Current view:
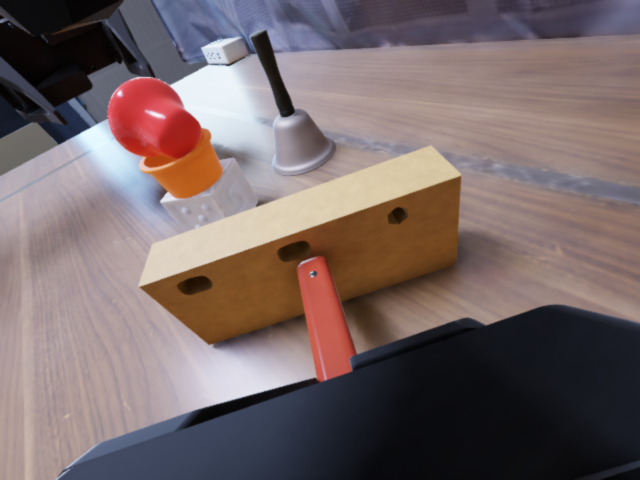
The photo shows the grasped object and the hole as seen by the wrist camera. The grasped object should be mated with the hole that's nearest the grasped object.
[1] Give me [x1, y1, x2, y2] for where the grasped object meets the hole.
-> [220, 170, 420, 370]
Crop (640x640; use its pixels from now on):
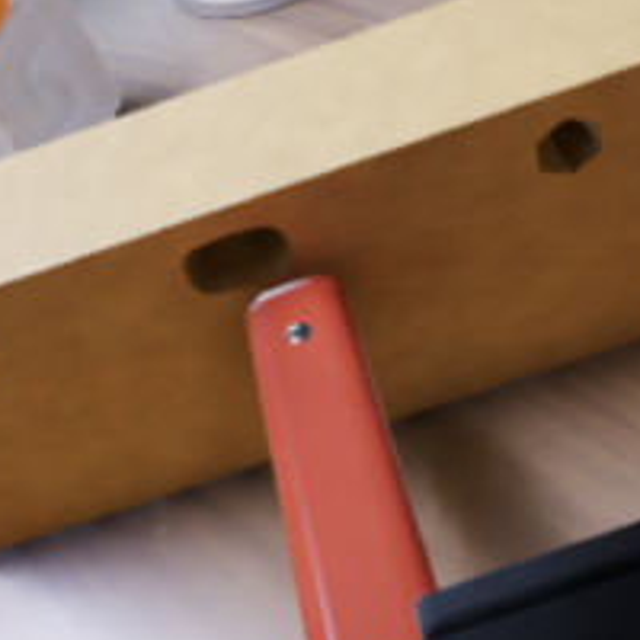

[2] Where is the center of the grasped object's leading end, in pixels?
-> [294, 297]

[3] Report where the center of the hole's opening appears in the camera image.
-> [237, 260]

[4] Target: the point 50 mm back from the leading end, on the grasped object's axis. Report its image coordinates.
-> [358, 555]

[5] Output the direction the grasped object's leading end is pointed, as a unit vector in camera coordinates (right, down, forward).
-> [-0.19, -0.61, 0.77]

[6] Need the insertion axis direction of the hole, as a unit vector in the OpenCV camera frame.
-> [-0.18, -0.66, 0.73]

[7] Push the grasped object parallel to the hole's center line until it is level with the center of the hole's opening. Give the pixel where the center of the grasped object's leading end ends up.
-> [291, 286]

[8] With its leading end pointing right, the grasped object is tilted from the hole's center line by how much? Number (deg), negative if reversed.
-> -1

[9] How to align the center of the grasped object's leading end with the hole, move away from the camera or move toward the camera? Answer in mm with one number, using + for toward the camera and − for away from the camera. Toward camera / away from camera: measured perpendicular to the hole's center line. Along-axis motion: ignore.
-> 8.5

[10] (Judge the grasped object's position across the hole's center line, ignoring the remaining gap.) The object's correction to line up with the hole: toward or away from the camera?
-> Toward

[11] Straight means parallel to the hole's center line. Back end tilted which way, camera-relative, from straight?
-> Toward the camera.

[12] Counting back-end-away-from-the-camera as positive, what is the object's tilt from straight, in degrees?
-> -4 degrees
